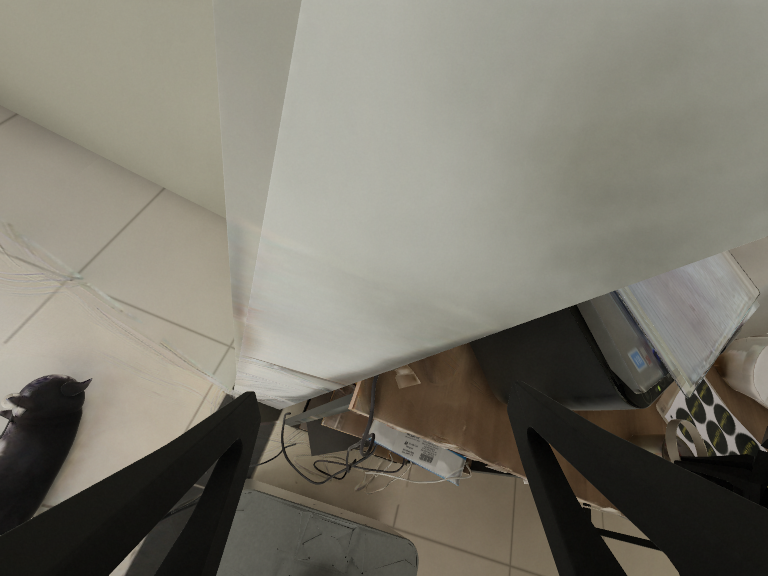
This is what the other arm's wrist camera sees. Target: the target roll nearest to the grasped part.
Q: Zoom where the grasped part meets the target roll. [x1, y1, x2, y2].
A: [580, 360, 740, 520]
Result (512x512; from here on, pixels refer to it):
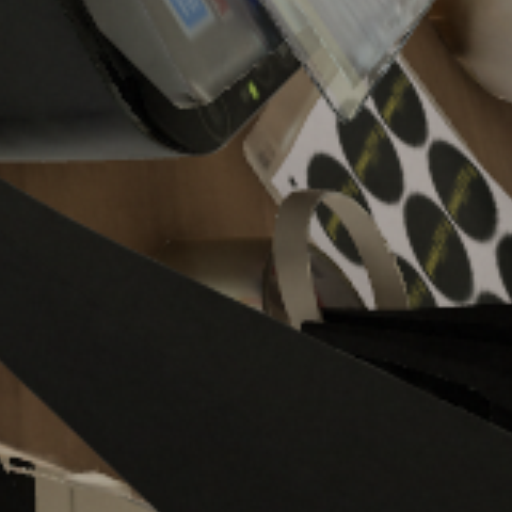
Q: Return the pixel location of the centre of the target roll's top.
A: (328, 342)
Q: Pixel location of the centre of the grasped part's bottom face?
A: (327, 285)
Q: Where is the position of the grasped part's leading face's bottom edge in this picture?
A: (351, 388)
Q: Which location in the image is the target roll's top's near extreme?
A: (270, 339)
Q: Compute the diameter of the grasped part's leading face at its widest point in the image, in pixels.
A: 207 px
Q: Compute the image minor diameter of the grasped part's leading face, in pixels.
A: 91 px
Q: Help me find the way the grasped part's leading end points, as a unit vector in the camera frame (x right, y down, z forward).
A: [-0.43, 0.30, 0.85]
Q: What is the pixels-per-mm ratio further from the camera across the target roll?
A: 1.3
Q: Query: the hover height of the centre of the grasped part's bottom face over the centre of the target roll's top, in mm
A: 5.0 mm
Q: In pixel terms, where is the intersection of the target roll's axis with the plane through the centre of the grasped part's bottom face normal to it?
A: (341, 343)
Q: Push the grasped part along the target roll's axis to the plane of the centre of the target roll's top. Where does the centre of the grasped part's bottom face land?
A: (315, 285)
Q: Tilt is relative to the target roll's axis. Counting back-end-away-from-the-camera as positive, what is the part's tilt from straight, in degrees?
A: 3 degrees
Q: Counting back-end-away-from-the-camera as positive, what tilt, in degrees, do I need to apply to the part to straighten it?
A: -3 degrees
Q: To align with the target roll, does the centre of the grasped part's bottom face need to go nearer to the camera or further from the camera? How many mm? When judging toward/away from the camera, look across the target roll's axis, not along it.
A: Unclear from this view: probably between 9.0 mm nearer and 3.0 mm further. I'd look again from closer, or from another side.
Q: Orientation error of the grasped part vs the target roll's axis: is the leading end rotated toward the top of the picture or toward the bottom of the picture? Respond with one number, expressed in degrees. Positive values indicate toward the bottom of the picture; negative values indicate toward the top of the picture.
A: -5
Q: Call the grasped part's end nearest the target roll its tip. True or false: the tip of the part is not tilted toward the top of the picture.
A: False
